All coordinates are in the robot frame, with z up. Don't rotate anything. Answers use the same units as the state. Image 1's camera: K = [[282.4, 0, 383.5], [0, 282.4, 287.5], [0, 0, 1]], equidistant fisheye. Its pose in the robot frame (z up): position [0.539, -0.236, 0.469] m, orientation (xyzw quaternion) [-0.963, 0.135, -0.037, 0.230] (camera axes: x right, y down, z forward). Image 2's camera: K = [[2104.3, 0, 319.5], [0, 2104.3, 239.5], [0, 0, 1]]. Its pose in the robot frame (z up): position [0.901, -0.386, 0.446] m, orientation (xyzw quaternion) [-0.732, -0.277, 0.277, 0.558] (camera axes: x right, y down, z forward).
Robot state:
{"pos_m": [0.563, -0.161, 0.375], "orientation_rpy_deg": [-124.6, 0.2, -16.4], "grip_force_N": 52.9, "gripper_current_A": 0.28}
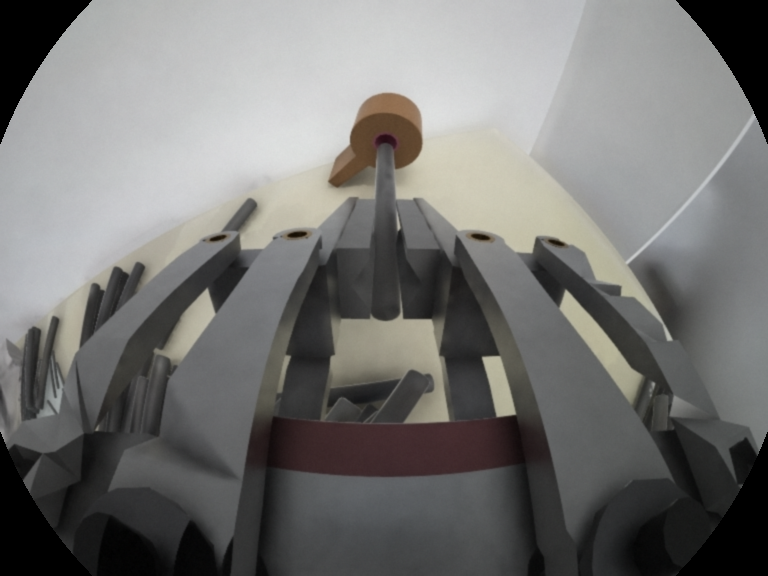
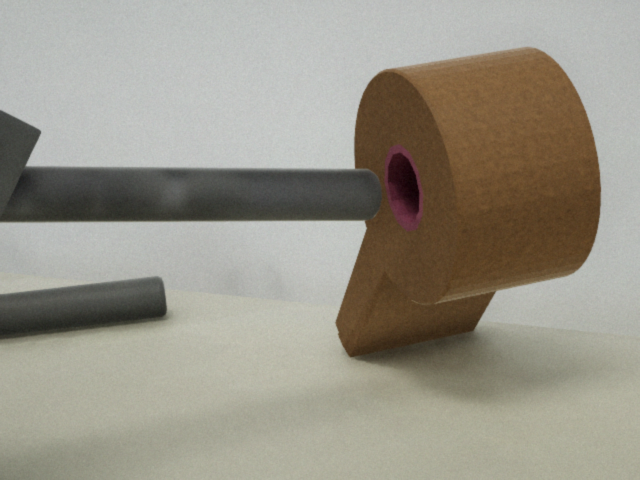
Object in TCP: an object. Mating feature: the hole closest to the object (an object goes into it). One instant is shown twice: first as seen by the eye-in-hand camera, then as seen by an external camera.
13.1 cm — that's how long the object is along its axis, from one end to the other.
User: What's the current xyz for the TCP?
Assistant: [0.563, -0.161, 0.375]
